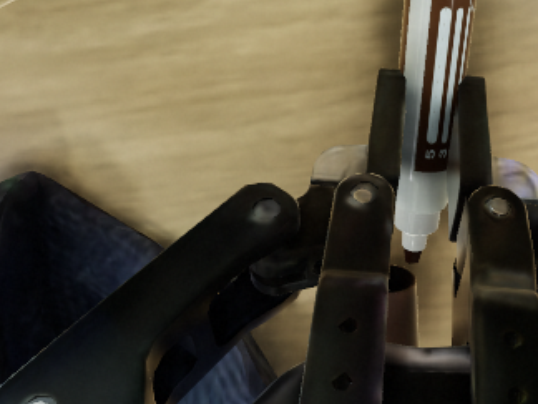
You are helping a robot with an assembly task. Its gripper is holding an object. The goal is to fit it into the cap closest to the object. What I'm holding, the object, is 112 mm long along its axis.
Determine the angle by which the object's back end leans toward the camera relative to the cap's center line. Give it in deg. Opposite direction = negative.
+2
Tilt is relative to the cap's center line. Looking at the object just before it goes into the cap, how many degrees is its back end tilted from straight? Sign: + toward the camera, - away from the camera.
+2°
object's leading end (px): (412, 264)
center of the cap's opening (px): (389, 278)
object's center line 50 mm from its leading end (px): (430, 98)
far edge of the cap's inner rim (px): (390, 265)
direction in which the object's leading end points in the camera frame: [-0.09, 0.95, 0.31]
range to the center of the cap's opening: 19.3 cm
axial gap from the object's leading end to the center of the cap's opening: 4.8 mm
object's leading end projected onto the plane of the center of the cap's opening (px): (412, 279)
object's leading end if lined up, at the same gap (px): (389, 263)
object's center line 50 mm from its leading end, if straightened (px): (419, 95)
